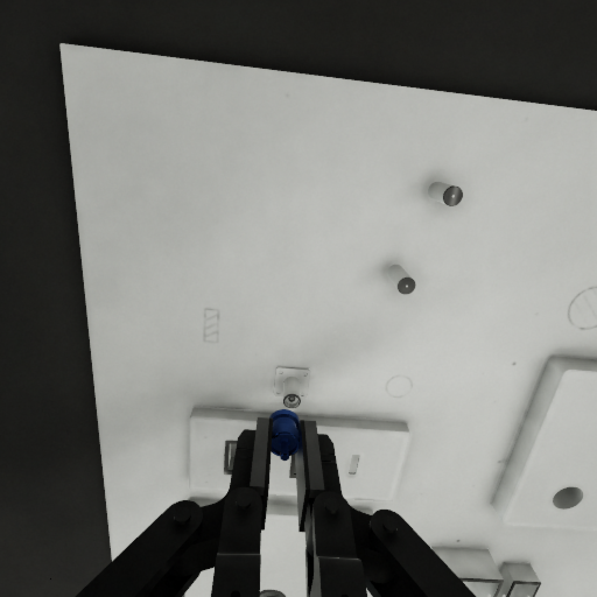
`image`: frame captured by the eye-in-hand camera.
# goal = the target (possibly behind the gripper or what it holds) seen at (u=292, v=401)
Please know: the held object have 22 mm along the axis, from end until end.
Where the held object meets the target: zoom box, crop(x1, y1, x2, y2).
crop(210, 370, 330, 490)
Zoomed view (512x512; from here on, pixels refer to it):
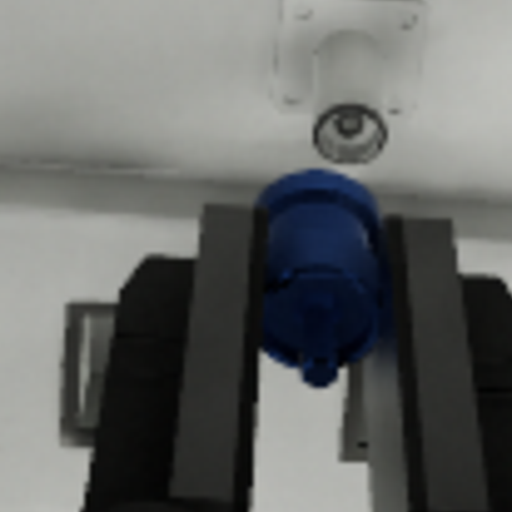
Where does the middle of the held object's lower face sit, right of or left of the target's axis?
left
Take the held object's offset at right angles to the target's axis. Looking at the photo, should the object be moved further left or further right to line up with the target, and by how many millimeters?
Further right, 3.8 mm
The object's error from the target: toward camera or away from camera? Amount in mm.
Away from camera, 3.2 mm.
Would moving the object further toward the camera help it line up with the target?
Yes
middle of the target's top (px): (350, 137)
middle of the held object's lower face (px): (315, 221)
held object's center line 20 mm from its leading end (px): (316, 357)
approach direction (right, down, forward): [-0.02, -0.37, 0.93]
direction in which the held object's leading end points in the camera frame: [-0.04, -0.36, 0.93]
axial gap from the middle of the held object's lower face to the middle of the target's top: 10.4 mm
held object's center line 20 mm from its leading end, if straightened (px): (313, 359)
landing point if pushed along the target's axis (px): (316, 160)
